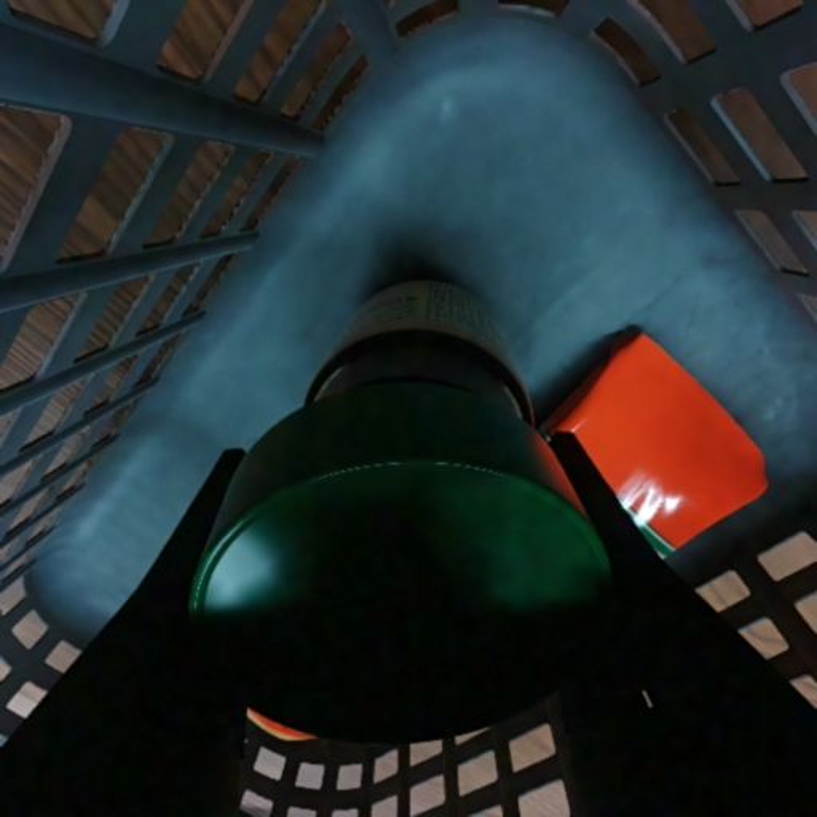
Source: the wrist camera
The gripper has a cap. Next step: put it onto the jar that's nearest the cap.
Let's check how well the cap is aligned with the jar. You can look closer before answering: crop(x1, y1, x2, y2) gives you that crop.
crop(120, 190, 610, 680)
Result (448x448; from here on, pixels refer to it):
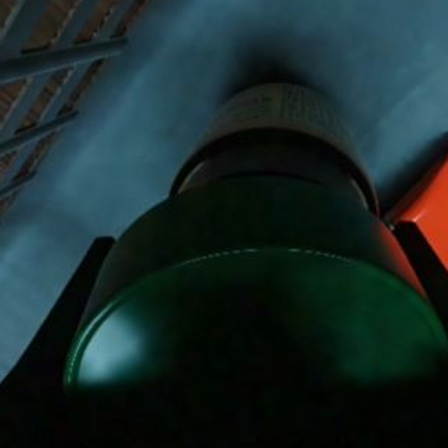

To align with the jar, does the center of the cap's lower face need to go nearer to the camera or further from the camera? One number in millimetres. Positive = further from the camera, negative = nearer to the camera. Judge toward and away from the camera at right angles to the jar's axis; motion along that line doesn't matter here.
6

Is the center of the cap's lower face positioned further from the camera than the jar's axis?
No

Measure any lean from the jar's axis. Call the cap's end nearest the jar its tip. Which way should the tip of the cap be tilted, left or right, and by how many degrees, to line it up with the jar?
Right, 8 degrees
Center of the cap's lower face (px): [256, 316]
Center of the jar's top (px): [265, 271]
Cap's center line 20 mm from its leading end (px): [262, 400]
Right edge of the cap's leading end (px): [406, 320]
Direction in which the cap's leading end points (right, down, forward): [-0.06, -0.47, 0.88]
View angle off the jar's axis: 37°
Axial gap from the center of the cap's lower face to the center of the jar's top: 24 mm
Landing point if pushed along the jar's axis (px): [264, 251]
